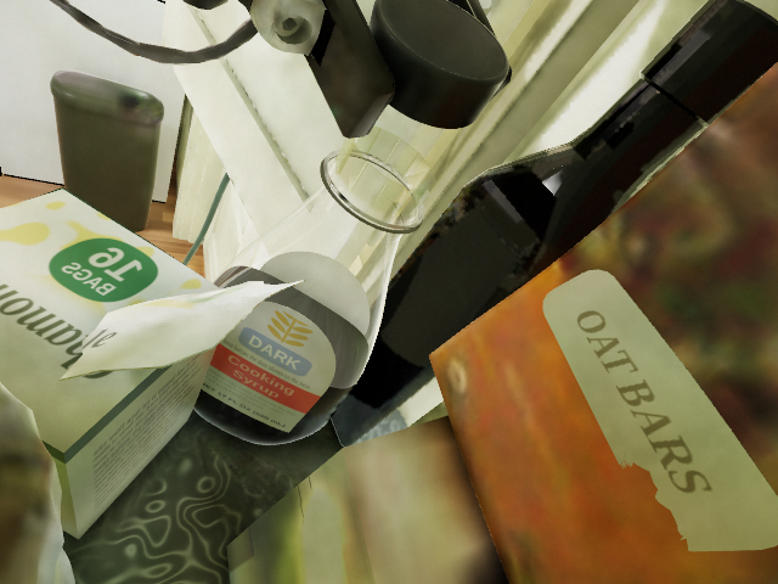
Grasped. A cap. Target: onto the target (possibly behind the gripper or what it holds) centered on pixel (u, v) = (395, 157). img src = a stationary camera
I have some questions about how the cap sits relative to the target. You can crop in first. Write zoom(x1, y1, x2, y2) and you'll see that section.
zoom(280, 0, 530, 250)
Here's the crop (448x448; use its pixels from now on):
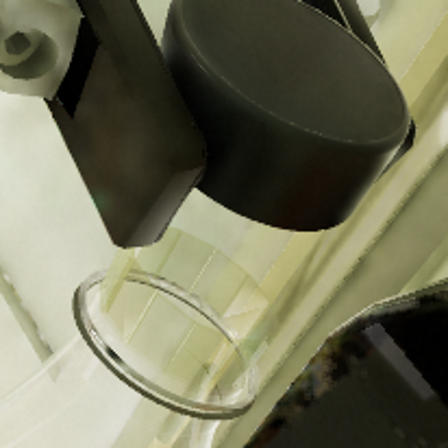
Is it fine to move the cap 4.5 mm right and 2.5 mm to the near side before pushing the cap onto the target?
Not yet. Swing the cap's rear end 5° right and 13° to the far side, pivoting on its bottom. Then make that move, and guide it straight on.
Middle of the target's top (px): [207, 282]
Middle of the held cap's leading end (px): [255, 151]
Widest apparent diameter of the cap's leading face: 235 px
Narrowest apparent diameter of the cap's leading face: 121 px
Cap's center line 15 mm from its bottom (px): [298, 59]
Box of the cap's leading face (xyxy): [145, 74, 355, 235]
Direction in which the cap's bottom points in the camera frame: [-0.36, 0.47, 0.81]
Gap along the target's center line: 22.3 mm
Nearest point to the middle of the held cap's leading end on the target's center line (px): [275, 171]
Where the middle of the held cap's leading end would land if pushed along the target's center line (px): [189, 263]
